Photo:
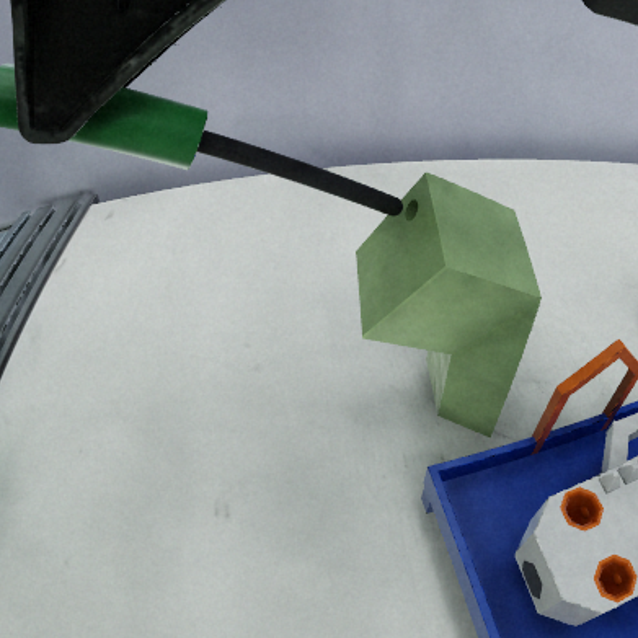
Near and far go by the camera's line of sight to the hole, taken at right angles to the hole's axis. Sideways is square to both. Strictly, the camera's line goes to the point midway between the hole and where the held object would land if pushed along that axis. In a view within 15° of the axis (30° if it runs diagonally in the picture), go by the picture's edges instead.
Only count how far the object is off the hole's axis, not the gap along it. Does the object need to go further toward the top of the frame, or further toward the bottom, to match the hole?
Further toward the top
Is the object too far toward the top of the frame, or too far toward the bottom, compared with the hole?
Too far toward the bottom
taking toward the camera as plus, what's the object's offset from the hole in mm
-3 mm
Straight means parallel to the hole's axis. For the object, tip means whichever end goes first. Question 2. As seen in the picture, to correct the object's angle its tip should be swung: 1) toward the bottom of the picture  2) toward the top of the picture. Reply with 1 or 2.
2
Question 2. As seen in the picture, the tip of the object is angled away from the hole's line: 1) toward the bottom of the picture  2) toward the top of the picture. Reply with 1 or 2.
1
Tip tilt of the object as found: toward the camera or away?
As found, the tip is tilted 2° away from the camera.
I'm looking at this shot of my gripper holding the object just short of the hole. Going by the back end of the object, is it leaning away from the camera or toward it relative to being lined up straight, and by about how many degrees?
Toward the camera, 2°
